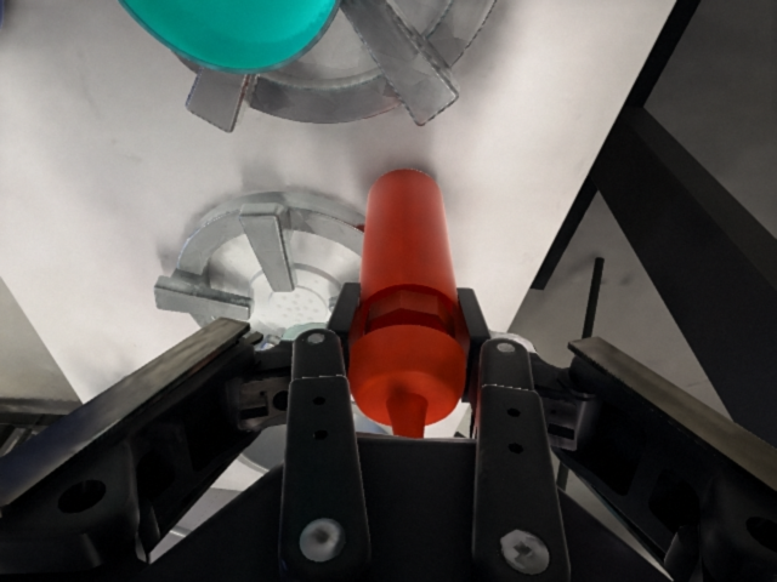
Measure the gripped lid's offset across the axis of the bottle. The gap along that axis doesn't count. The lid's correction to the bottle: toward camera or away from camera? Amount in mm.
Away from camera, 1.5 mm.
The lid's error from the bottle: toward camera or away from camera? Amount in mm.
Toward camera, 1.5 mm.
